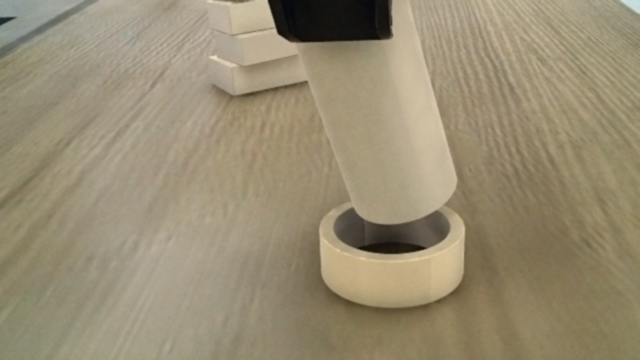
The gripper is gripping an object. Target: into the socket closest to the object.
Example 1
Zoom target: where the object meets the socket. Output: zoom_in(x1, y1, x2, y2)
zoom_in(200, 0, 540, 340)
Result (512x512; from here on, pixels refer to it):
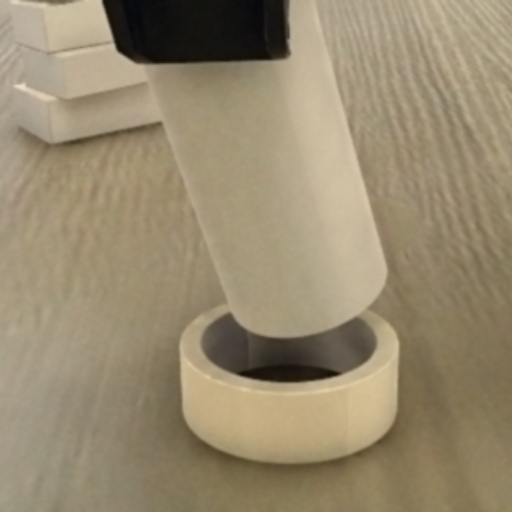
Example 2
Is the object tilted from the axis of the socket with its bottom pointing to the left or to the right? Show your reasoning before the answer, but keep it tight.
Bottom at (308, 287)
30 mm back along its center line: (263, 146)
If it were straight, that would be at (307, 128)
The difference has a component of 44.5 px to the left
At about 5.92 px/mm, that's 44.5 / 5.92 = 7.5 mm
Its rear end leans asin(7.5 / 30) = 14° that way, so its bottom points to the right
Final answer: right
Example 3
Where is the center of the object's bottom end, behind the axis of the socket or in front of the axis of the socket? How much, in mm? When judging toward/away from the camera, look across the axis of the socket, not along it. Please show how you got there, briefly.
Bottom at (308, 287), socket at (288, 338)
Gap along the axis ≈ 11.6 mm
Pushed straight in, it lands at (308, 344)
Its miss has a component of 5.5 px toward the viewer
Scale that way ≈ 2.46 px/mm
Offset = 5.5 / 2.46 = 2.2 mm
Final answer: 2.2 mm in front
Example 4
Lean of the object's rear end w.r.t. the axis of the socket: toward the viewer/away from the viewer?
toward
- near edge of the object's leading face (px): (312, 335)
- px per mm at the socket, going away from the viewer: 2.4
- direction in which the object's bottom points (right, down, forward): [0.31, 0.80, 0.52]
